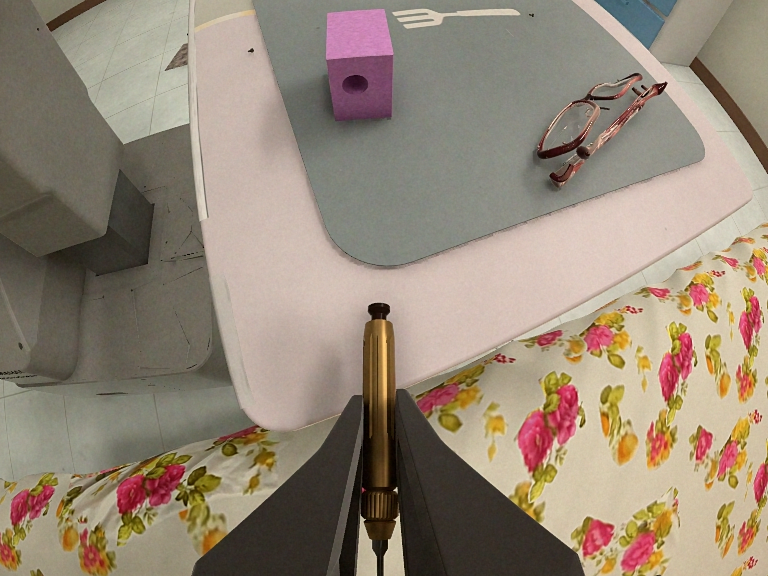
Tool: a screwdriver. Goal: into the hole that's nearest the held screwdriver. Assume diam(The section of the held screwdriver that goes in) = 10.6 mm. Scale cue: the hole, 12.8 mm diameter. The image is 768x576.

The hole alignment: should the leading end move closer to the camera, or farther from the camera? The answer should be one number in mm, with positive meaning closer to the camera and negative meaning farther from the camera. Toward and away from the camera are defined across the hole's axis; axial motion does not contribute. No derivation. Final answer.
5.4
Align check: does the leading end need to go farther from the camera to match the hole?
no
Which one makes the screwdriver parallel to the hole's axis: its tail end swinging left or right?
right
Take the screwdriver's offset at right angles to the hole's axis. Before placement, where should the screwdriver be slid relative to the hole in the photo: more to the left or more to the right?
It should be slid more to the left.
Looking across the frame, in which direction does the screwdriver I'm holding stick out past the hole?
To the right.
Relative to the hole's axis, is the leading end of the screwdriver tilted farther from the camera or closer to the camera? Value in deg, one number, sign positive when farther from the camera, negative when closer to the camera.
10
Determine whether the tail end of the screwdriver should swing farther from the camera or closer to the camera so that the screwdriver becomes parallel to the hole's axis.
farther
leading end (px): [378, 307]
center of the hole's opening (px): [355, 84]
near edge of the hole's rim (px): [354, 75]
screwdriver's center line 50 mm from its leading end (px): [379, 452]
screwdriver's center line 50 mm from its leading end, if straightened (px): [392, 451]
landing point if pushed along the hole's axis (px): [360, 92]
